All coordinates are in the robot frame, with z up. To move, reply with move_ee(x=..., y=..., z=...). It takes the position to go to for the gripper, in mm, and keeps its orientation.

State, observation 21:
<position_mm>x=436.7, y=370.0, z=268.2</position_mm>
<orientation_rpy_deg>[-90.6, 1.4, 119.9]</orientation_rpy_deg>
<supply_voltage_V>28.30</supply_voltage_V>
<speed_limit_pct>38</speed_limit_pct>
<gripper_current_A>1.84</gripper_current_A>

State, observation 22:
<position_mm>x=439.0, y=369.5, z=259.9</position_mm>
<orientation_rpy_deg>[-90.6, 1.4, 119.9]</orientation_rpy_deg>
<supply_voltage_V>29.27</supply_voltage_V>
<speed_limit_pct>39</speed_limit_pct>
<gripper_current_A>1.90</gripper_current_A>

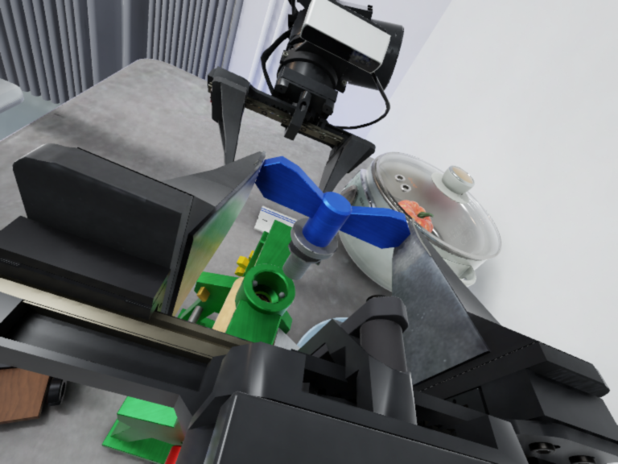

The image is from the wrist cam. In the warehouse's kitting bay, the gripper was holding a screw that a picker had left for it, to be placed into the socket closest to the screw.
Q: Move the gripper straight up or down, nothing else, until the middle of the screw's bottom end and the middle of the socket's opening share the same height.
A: move_ee(x=439.0, y=369.5, z=249.1)
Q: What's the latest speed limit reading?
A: 39%
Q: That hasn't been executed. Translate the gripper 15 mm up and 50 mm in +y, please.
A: move_ee(x=439.0, y=419.5, z=274.9)
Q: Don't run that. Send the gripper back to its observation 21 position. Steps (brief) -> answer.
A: Now at x=439.0, y=369.5, z=259.9
Move by x=-2.3, y=0.5, z=8.3
x: 439.0 - 2.3 = 436.7
y: 369.5 + 0.5 = 370.0
z: 259.9 + 8.3 = 268.2
Answer: move_ee(x=436.7, y=370.0, z=268.2)
